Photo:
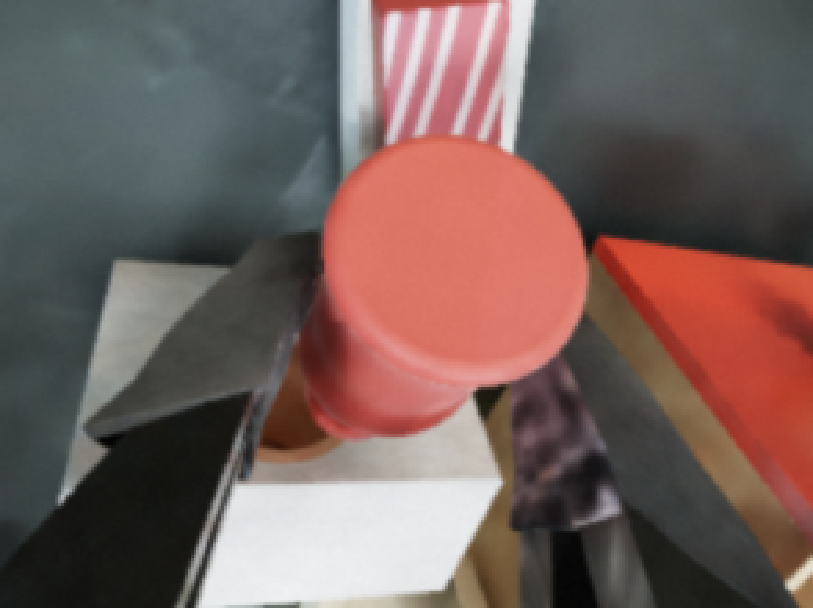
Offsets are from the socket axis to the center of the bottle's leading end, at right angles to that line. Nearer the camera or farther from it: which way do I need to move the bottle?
Farther from it.
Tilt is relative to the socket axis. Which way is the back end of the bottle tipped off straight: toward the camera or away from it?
The back end is tipped toward the camera.
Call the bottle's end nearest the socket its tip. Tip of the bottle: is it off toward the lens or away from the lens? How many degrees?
Away from the lens, 27.9°
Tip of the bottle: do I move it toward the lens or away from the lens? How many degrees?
Toward the lens, 27.9°
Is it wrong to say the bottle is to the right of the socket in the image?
No
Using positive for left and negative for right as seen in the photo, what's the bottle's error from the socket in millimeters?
-14.4 mm
